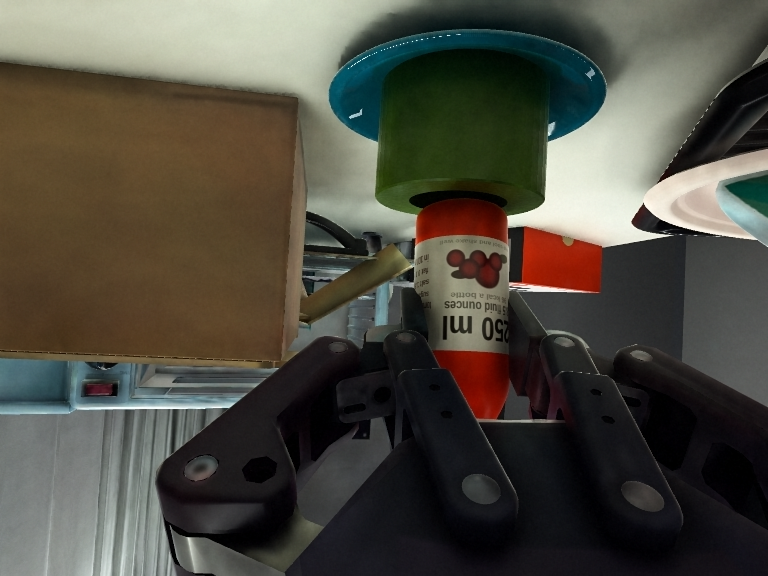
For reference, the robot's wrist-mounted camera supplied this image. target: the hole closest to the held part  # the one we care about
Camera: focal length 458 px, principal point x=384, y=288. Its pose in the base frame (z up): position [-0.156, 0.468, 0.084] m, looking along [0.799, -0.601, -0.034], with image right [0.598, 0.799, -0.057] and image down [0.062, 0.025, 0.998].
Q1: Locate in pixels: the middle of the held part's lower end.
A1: x=461, y=212

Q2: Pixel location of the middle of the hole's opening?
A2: x=457, y=202

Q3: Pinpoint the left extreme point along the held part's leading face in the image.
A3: x=418, y=213

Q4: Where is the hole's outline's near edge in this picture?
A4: x=457, y=190

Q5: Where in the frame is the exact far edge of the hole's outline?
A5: x=457, y=212

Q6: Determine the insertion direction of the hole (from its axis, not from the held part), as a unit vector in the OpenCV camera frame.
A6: [0.06, -1.00, 0.03]

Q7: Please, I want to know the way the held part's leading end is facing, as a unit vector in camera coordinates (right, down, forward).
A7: [0.04, -0.98, 0.20]

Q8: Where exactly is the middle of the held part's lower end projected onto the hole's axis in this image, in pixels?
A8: x=457, y=210

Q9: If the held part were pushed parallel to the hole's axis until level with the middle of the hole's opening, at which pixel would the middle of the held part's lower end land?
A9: x=461, y=204

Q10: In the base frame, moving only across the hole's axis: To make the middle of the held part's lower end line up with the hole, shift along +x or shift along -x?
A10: -x

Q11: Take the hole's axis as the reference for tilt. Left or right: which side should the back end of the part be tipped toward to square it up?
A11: Left

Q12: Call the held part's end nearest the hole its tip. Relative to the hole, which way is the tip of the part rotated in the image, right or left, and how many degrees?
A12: Left, 2 degrees

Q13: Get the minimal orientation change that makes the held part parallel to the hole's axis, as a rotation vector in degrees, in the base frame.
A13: [7, 7, 0]

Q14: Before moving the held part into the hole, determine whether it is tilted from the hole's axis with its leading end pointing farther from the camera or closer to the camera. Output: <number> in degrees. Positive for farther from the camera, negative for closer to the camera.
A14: +10

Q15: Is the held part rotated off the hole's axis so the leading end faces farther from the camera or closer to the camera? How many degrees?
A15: Farther, 10°

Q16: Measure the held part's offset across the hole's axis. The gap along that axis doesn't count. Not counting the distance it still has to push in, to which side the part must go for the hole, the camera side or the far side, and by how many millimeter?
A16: To the camera side, 3.4 mm.

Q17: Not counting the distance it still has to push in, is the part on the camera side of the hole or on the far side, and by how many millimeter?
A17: On the far side, 3.4 mm.

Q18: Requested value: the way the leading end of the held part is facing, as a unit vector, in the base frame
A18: [0.13, -0.11, -0.99]
